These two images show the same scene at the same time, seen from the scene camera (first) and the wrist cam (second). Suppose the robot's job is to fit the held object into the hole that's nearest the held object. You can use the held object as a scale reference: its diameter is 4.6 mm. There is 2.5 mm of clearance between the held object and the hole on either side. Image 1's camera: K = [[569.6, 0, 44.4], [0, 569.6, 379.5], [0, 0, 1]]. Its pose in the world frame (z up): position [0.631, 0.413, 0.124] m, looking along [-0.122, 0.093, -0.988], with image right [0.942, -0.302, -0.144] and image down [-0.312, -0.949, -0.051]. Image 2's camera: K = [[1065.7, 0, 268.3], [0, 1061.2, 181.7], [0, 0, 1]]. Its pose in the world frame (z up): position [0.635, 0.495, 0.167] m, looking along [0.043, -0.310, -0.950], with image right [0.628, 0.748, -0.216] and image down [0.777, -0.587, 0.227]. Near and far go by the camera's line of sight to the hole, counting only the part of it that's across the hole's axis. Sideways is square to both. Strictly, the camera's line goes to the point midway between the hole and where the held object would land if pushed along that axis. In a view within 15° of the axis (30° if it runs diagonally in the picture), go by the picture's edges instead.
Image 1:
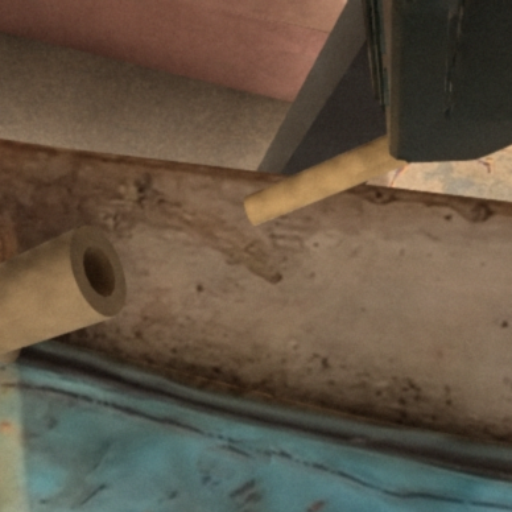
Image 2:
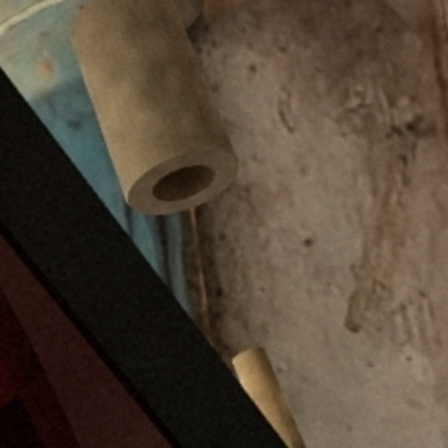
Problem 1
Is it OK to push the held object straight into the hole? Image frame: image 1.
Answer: Yes. It's lined up and straight, so guide it straight in.
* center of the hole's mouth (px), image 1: (99, 271)
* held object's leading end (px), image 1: (250, 211)
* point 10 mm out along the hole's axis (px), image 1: (148, 251)
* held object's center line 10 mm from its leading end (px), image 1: (321, 181)
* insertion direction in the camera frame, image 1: [-0.75, 0.20, 0.63]
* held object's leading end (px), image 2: (248, 354)
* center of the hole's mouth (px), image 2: (183, 183)
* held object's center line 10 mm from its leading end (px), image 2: (277, 423)
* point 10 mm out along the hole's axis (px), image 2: (206, 242)
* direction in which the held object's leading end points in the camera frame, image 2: [-0.37, -0.82, 0.43]
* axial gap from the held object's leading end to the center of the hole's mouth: 27.5 mm
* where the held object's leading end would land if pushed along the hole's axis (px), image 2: (184, 183)
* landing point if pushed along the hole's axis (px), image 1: (99, 271)
